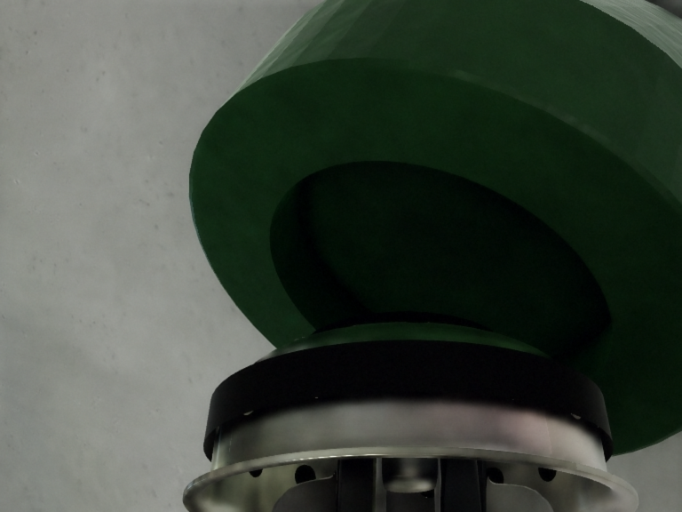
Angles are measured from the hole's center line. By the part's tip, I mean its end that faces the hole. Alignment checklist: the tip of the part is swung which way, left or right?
left
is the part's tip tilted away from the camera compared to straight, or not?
no
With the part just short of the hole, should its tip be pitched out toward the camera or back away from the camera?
Back away from the camera
